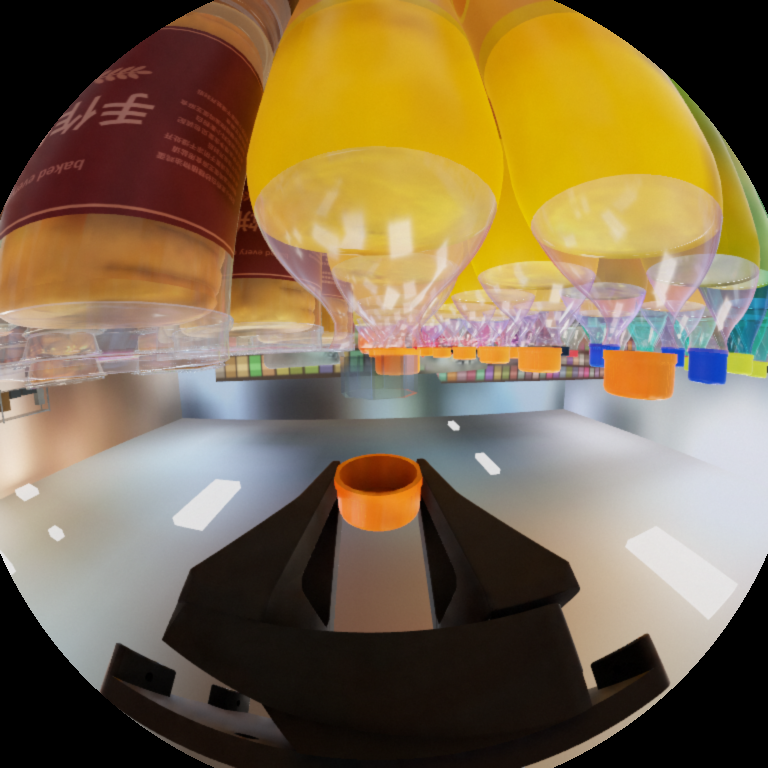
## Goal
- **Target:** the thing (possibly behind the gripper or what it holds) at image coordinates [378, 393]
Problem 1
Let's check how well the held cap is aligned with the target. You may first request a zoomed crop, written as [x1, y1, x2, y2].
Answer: [300, 360, 480, 540]
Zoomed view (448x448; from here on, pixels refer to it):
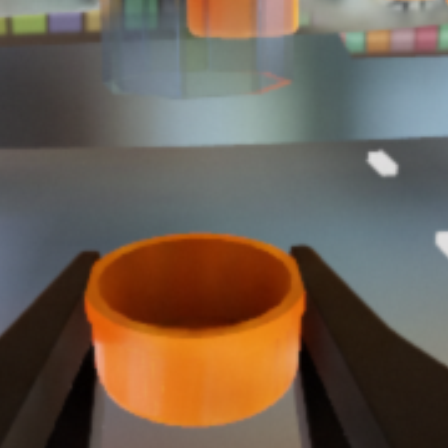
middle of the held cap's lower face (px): [194, 278]
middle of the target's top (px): [196, 82]
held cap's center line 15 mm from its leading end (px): [197, 364]
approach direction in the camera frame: [-0.02, -0.99, -0.12]
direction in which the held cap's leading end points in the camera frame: [-0.02, -0.98, -0.19]
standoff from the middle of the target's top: 28 mm
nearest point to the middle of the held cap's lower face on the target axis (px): [201, 272]
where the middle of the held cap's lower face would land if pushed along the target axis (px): [189, 85]
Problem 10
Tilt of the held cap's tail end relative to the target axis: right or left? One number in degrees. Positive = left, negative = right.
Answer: 0
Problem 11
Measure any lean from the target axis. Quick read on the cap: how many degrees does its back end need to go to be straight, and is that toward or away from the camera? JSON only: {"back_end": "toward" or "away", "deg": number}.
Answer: {"back_end": "toward", "deg": 4}
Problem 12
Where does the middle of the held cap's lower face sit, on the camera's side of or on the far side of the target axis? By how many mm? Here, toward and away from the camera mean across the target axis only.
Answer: Hard to tell from this view: somewhere between 8 mm to the camera's side and 2 mm to the far side. I'd look again from closer, or from another side.
